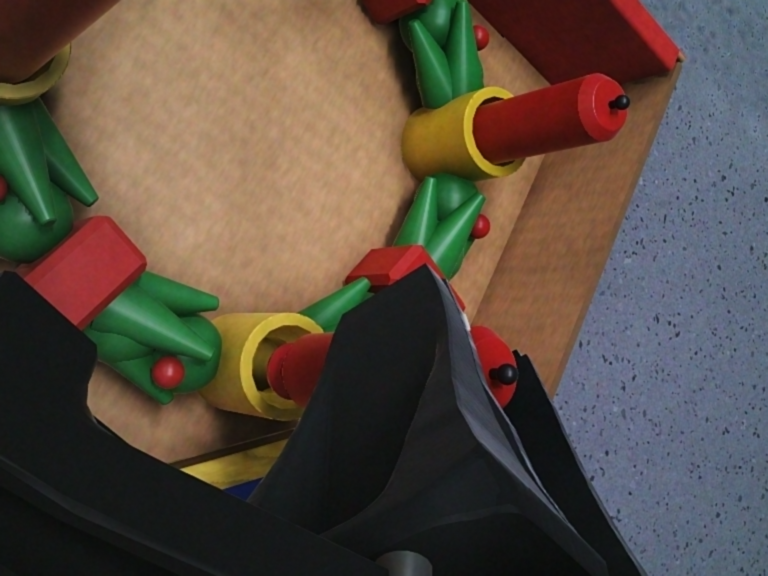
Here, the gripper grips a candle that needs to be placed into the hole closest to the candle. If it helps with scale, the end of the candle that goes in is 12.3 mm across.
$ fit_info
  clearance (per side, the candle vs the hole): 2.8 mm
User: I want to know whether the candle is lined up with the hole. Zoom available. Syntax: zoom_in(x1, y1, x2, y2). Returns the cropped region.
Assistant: zoom_in(210, 280, 370, 440)
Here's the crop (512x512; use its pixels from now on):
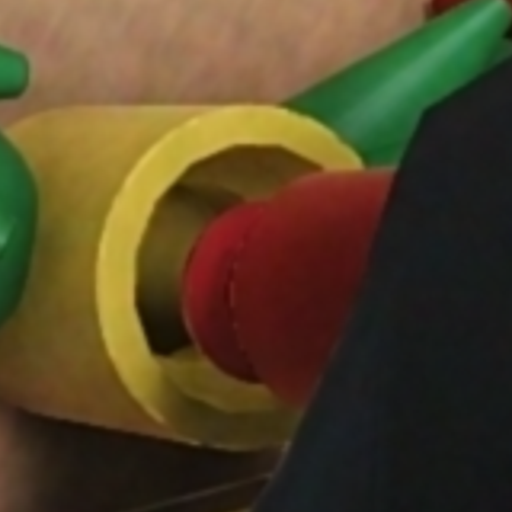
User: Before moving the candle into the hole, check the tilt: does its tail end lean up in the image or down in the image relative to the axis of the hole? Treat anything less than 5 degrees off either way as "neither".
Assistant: neither
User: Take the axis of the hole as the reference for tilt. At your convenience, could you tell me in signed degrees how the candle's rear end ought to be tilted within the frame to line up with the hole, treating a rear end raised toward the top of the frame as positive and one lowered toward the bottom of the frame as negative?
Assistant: -3°
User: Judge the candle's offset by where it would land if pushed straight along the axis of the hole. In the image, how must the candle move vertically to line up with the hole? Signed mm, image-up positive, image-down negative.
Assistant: +1 mm
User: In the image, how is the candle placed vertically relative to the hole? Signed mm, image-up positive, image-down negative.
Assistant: -1 mm
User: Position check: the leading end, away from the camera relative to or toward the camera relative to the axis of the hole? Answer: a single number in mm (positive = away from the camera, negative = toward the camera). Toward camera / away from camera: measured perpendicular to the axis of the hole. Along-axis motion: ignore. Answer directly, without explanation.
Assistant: -3
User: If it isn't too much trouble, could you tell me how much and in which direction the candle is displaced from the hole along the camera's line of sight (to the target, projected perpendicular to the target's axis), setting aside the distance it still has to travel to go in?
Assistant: 3 mm toward the camera
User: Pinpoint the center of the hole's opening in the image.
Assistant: (254, 277)
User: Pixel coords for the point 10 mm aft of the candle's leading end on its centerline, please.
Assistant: (333, 293)
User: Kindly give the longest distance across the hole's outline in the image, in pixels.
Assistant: 269 px
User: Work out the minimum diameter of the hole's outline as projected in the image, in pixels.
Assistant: 232 px
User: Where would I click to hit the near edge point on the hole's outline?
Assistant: (134, 266)
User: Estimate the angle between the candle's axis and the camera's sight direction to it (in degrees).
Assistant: 33 degrees
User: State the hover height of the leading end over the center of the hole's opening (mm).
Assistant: 4 mm
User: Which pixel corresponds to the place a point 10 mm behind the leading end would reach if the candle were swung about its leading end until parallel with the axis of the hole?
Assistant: (325, 299)
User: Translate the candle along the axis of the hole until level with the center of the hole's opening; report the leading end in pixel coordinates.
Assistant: (218, 289)
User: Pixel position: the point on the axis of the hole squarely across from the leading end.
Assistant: (285, 280)
